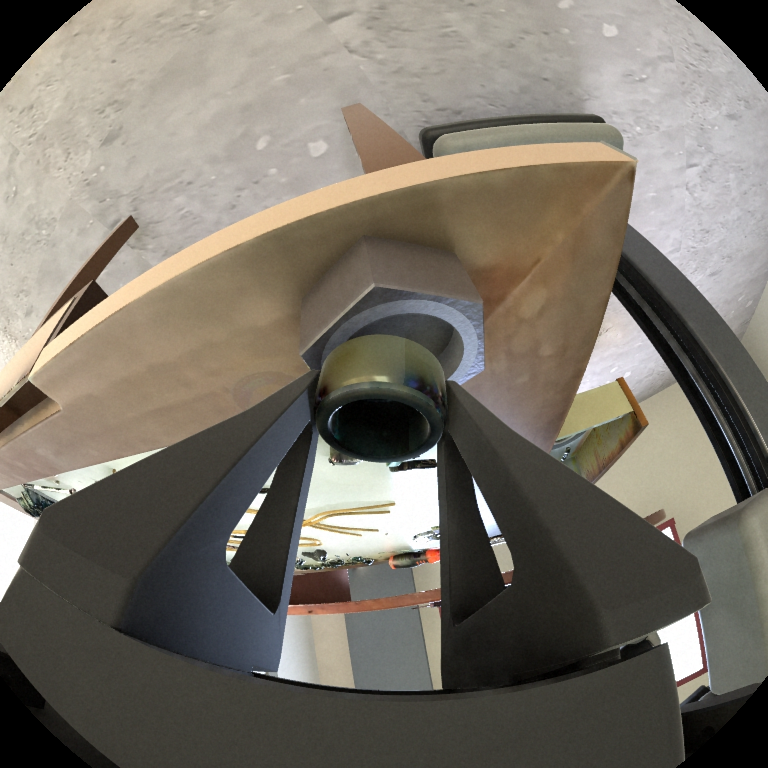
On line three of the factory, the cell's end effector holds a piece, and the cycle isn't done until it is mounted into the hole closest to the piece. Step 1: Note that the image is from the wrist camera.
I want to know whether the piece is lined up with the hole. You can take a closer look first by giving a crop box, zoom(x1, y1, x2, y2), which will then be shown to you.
zoom(250, 270, 550, 570)
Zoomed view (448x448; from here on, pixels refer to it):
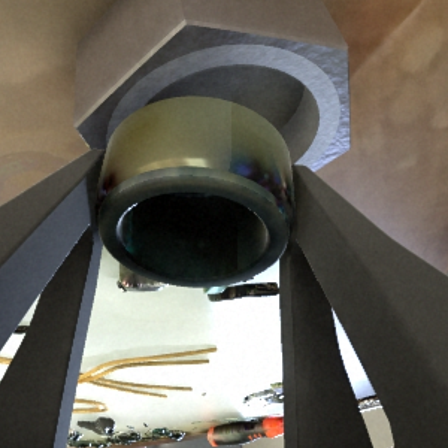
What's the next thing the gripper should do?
Tilt the piece's rear end 10 degrees to the right and 8 degrees away from the viewer, pivoting on its leading end. Move the piece 0.0064 m to the right and 0.0011 m toward the viewer. Then push it straight in.
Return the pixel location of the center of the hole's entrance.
[226, 138]
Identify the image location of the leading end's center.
[197, 165]
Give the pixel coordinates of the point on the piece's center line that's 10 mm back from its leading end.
[195, 206]
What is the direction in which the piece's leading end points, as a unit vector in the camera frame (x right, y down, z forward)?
[0.05, -0.73, 0.68]
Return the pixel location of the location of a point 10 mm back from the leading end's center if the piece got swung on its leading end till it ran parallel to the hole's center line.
[205, 209]
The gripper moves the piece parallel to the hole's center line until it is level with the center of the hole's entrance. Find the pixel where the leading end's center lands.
[194, 148]
